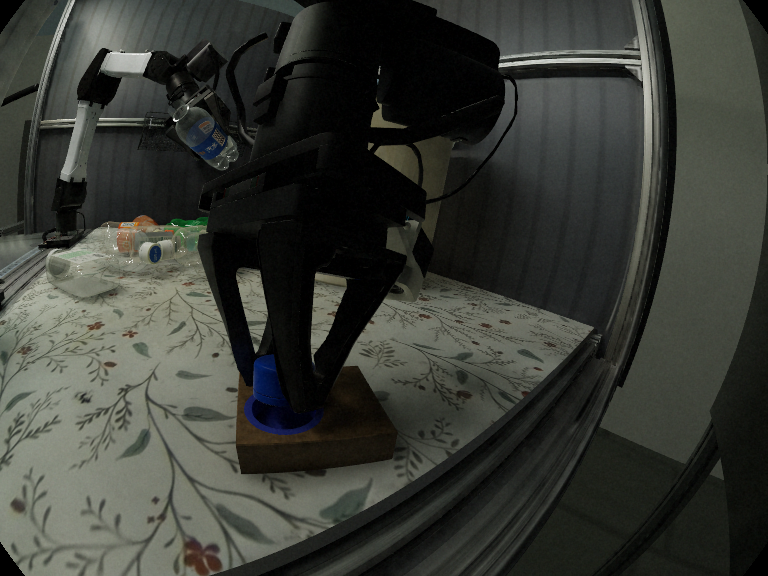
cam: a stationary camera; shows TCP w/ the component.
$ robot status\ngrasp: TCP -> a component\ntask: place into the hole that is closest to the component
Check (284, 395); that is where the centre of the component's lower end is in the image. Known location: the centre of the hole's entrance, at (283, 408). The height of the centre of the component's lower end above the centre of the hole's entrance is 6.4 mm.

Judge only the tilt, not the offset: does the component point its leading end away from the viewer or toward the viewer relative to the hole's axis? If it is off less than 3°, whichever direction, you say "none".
toward
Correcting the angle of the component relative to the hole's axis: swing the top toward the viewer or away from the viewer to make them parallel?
toward
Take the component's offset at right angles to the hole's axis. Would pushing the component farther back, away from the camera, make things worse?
Yes
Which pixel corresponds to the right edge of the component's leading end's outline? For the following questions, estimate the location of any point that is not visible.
(314, 395)
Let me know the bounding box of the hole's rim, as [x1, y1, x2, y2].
[251, 390, 316, 429]
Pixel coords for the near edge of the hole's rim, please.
(284, 429)
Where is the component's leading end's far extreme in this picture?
(283, 385)
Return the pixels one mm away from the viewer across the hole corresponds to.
1.2
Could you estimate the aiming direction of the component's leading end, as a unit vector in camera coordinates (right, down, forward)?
[-0.08, 1.00, 0.01]
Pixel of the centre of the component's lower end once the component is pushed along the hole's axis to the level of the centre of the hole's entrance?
(284, 405)
